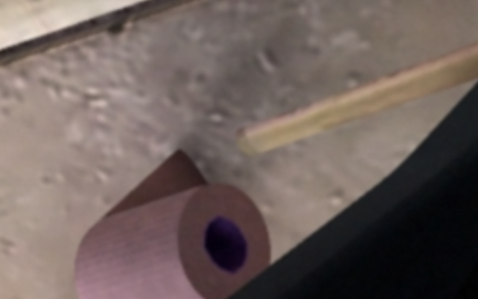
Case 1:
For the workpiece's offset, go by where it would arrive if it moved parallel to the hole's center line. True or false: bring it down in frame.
True
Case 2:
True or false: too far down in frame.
False
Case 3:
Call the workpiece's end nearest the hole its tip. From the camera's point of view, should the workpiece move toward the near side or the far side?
Toward the near side.
